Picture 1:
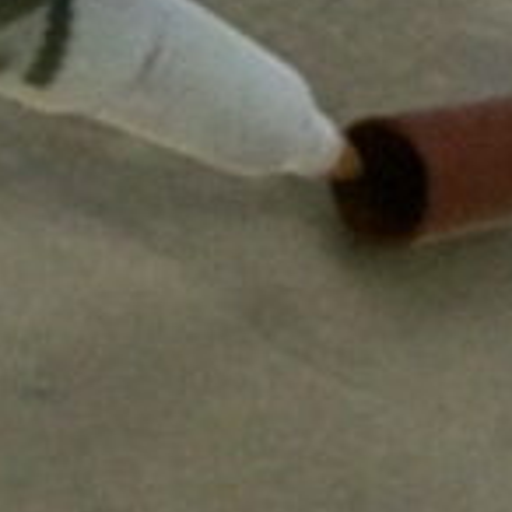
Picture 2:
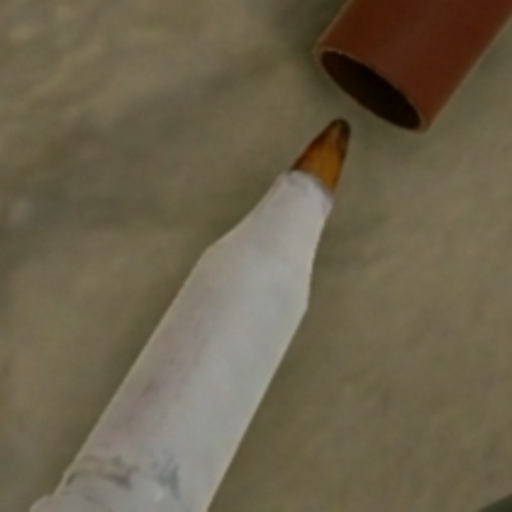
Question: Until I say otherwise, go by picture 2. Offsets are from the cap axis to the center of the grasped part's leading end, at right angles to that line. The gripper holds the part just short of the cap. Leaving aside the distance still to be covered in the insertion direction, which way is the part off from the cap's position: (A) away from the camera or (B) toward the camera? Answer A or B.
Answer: B
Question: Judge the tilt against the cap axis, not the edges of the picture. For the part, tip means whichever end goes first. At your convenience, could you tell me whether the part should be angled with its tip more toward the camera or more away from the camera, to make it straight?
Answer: Toward
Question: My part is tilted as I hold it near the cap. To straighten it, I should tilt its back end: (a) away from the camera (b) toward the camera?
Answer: a
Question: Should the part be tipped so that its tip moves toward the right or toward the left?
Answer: Its tip should move toward the right.
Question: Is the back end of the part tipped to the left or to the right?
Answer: right
